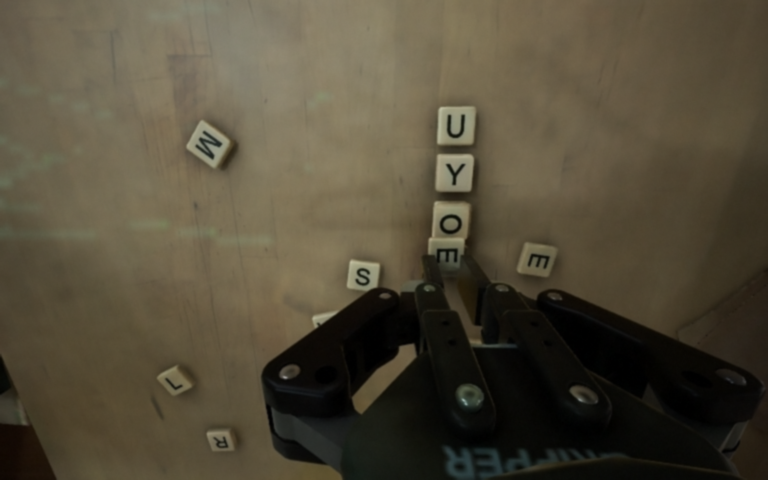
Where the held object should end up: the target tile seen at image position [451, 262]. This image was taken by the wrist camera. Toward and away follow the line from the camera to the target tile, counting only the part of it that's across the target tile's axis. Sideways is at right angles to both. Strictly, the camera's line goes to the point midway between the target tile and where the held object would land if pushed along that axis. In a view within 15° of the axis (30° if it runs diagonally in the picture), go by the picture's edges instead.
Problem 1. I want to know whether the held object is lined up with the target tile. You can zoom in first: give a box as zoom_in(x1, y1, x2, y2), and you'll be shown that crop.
zoom_in(390, 200, 500, 310)
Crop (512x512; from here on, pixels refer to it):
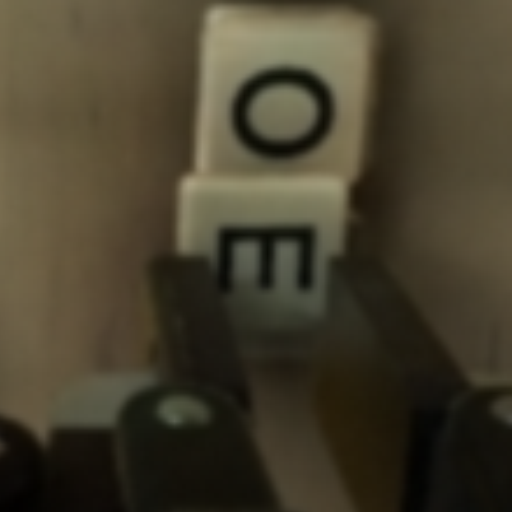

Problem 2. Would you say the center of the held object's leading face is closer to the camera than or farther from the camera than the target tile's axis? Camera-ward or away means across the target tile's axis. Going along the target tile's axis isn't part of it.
closer

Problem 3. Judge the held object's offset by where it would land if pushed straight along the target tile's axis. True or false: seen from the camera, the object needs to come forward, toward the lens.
False

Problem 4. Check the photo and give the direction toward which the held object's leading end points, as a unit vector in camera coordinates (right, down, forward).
[0.00, -0.29, 0.96]

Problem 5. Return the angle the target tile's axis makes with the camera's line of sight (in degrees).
24 degrees

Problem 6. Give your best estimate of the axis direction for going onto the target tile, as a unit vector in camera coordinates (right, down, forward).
[0.03, -0.31, 0.95]

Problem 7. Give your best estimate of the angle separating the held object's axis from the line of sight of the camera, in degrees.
22 degrees

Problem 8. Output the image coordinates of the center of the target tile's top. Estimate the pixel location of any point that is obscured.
(285, 292)

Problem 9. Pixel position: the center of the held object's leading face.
(257, 246)

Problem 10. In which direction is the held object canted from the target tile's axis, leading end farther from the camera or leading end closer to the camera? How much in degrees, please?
0 degrees
